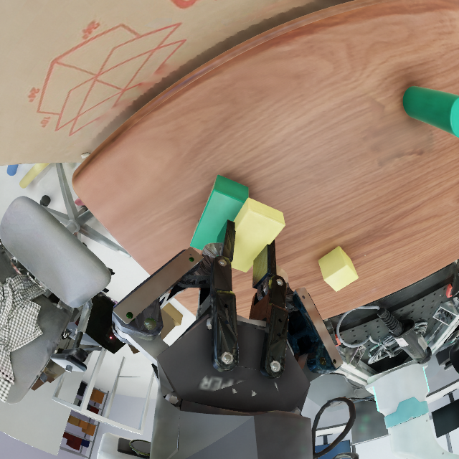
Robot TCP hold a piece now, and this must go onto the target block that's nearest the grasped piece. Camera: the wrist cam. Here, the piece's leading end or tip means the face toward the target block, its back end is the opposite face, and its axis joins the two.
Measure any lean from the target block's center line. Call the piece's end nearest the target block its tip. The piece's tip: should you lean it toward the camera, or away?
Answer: away
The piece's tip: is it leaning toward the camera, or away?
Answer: toward
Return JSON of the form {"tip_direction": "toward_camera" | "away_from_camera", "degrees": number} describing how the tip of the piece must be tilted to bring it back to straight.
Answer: {"tip_direction": "away_from_camera", "degrees": 7}
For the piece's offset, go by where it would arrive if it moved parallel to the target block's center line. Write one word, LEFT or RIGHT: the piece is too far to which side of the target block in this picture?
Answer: RIGHT
